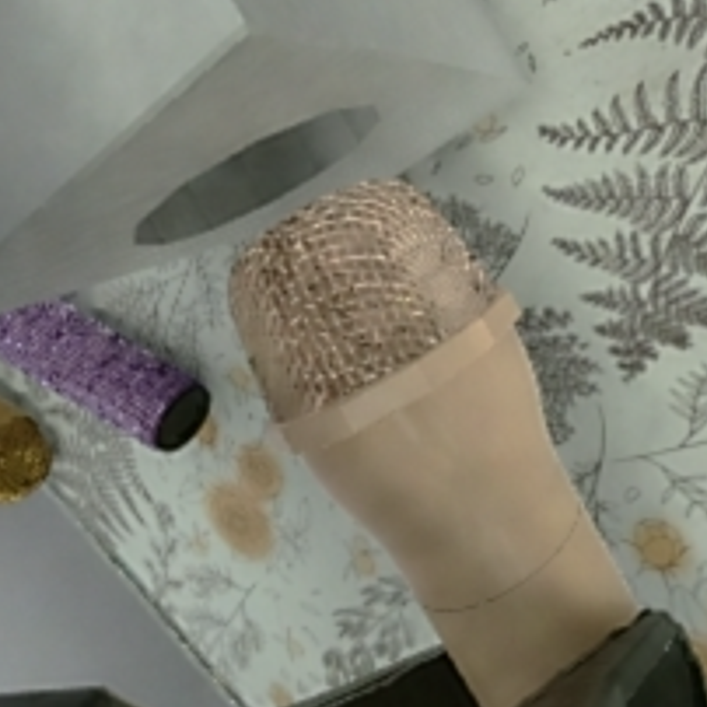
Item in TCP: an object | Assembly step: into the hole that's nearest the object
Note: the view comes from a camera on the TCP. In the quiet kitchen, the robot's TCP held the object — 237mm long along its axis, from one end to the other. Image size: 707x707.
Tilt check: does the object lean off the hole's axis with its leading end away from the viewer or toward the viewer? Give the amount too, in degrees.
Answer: Toward, 0.5°
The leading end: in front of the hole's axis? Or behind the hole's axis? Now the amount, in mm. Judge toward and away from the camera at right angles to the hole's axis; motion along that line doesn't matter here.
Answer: Unclear from this view: probably between 14.0 mm in front and 0.0 mm. A closer look or another angle would help.
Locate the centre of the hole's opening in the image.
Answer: (263, 179)
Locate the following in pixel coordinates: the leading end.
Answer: (304, 206)
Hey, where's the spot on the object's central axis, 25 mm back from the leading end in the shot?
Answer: (370, 322)
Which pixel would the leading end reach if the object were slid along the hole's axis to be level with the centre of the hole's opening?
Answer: (280, 164)
